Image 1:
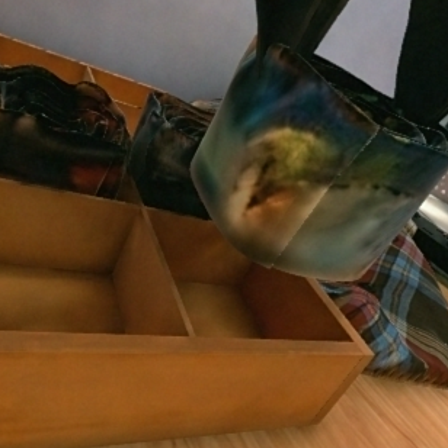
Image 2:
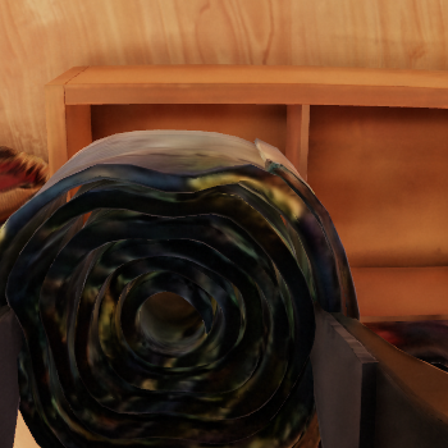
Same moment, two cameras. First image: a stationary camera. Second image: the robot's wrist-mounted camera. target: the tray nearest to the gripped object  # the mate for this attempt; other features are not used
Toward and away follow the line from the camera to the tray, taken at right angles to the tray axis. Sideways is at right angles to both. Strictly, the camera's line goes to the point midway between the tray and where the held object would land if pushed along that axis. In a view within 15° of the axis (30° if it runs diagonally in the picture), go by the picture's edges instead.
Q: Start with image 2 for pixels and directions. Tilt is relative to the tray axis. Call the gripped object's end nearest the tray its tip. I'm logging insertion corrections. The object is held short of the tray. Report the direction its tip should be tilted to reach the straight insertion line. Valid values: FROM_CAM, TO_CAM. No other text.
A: TO_CAM
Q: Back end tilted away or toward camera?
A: toward
